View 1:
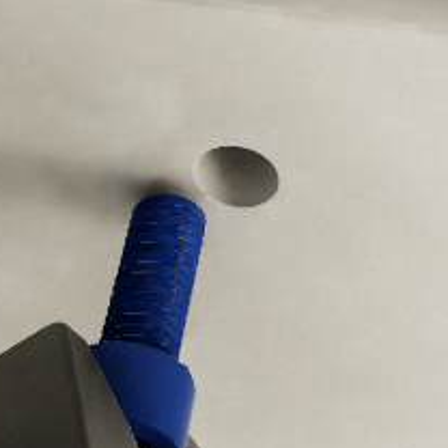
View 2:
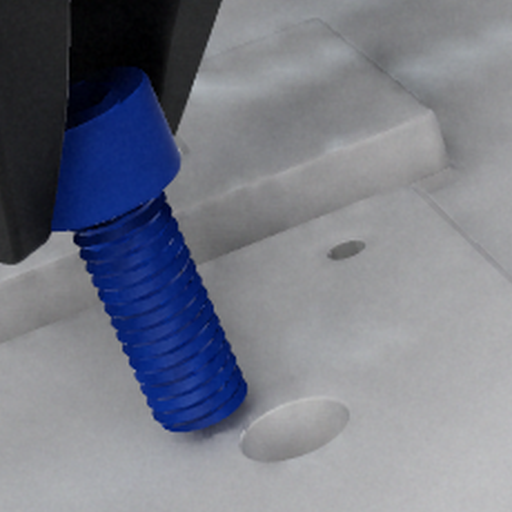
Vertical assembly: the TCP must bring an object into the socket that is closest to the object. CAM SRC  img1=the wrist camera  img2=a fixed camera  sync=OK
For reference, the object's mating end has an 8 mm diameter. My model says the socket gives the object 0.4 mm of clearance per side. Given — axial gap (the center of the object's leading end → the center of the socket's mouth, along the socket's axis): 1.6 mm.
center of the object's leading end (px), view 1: [169, 217]
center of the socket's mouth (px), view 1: [235, 177]
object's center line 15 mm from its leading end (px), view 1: [143, 333]
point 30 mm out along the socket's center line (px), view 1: [186, 417]
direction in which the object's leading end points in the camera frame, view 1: [0.16, -0.67, 0.73]
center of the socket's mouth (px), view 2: [293, 427]
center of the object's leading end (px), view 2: [202, 404]
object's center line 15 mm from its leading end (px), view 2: [133, 248]
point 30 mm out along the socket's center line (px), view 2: [173, 86]
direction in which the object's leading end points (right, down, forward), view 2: [0.33, 0.87, 0.38]
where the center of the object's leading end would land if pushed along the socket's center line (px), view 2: [208, 421]
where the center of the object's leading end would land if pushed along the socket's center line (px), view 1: [172, 206]
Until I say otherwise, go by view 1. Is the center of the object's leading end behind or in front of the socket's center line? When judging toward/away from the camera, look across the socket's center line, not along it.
behind
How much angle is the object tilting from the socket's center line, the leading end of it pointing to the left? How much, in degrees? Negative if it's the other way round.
1
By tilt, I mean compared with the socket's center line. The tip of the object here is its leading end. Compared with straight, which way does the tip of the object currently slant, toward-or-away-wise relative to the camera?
Toward the camera
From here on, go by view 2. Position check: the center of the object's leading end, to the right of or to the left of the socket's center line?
left
